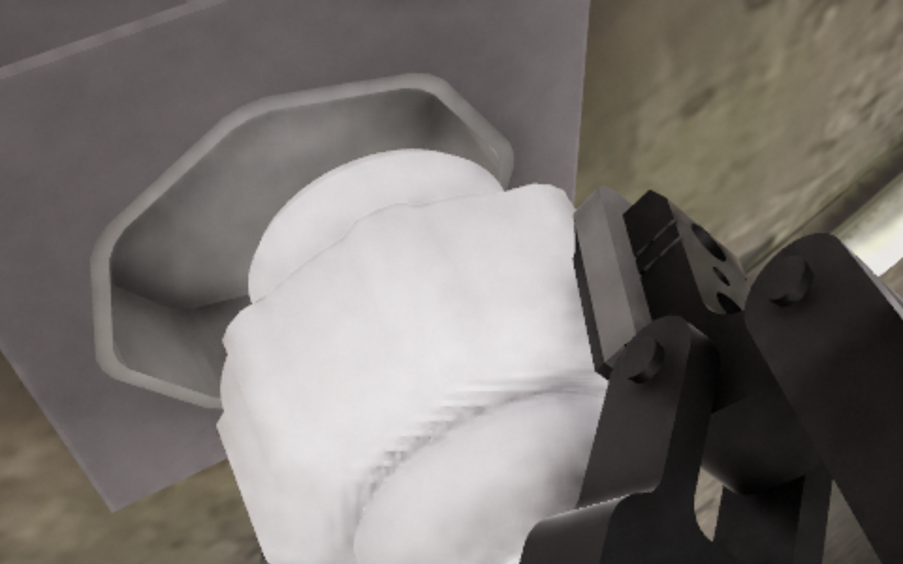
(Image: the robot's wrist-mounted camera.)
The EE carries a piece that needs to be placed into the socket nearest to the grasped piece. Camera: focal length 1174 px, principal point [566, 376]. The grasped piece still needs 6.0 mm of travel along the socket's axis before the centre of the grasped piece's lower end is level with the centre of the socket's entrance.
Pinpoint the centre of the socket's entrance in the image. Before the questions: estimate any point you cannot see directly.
[315, 257]
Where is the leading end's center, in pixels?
[376, 242]
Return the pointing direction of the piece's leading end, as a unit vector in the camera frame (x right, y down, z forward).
[-0.43, -0.77, 0.47]
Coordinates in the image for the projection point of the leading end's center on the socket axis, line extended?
[331, 283]
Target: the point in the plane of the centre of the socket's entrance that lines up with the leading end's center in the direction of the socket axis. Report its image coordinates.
[360, 216]
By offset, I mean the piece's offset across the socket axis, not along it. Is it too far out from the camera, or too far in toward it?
Too far in toward the camera, 3.3 mm.
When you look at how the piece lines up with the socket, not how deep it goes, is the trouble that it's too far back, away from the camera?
No
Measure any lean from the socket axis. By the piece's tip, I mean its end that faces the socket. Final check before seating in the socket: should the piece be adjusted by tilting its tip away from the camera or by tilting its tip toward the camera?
It should be adjusted by tilting its tip 2.5° toward the camera.
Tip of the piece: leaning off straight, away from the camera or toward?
Away
